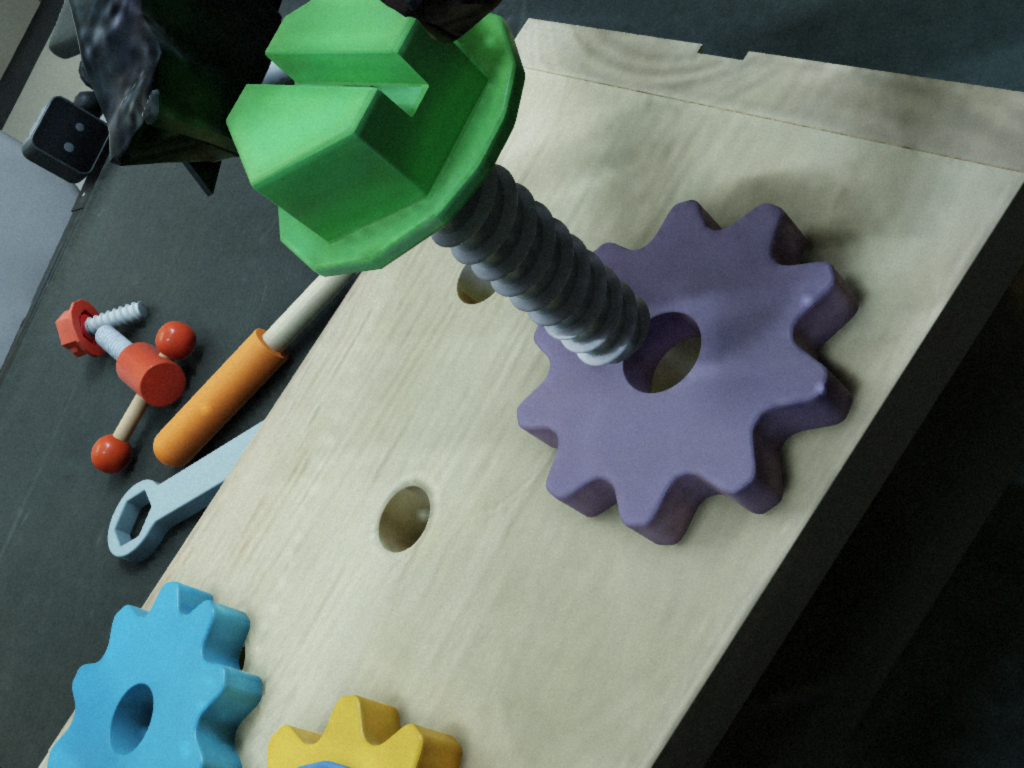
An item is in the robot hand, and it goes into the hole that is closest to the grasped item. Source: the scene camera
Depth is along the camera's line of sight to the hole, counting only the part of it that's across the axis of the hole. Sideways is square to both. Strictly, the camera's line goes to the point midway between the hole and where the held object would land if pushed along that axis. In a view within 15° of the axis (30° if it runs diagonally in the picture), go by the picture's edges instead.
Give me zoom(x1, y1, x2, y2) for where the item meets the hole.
zoom(330, 70, 690, 430)
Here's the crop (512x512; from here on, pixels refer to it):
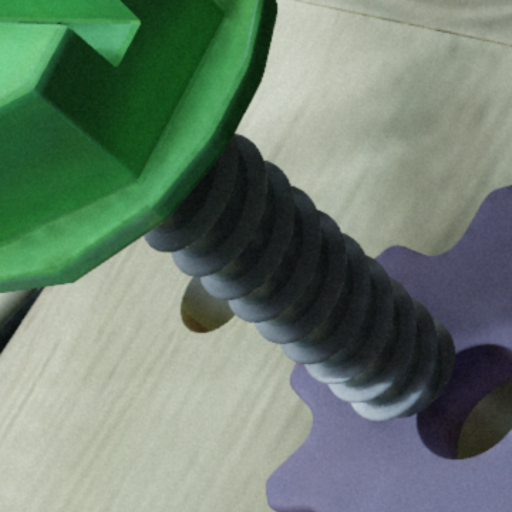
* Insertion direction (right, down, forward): [0.61, 0.42, 0.67]
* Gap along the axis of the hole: 10.9 mm
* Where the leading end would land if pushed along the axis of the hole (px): (466, 416)
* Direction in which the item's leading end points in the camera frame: [0.58, 0.41, 0.70]
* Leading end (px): (409, 368)
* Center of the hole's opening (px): (470, 400)
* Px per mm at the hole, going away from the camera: 7.1
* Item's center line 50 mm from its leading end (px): (70, 69)
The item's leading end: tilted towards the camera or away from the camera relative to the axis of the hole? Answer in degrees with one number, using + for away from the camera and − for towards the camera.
2
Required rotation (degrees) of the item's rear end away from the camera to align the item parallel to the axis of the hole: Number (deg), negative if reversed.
2
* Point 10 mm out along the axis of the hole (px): (418, 356)
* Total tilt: 2°
